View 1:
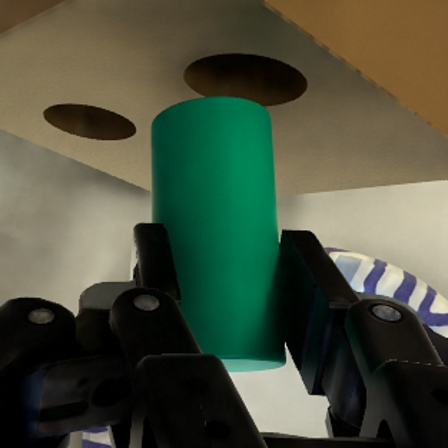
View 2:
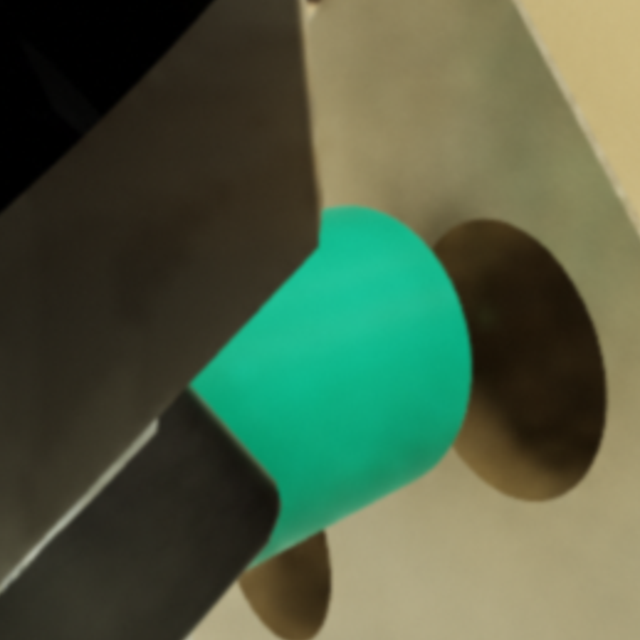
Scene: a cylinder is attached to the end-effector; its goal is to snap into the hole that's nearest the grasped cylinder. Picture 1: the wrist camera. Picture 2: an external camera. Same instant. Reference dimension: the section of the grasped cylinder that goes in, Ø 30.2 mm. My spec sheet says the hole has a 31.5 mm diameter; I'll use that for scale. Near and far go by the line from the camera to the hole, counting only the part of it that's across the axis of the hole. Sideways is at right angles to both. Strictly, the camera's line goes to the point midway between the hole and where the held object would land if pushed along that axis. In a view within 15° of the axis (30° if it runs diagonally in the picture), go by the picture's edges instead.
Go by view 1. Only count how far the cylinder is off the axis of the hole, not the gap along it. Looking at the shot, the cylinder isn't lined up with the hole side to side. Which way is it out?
Left

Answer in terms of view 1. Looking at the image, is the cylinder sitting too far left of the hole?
Yes

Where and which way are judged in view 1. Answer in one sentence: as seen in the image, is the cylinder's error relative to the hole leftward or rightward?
Its error is leftward.

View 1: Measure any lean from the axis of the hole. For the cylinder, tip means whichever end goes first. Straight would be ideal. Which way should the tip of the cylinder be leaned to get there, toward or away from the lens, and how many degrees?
Toward the lens, 4°

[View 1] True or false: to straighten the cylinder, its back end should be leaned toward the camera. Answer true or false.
false

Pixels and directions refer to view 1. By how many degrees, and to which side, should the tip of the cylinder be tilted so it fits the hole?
10° to the right

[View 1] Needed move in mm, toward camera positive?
-3.2 mm

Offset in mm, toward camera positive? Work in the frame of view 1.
3.2 mm

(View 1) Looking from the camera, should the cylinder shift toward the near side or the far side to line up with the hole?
Far side
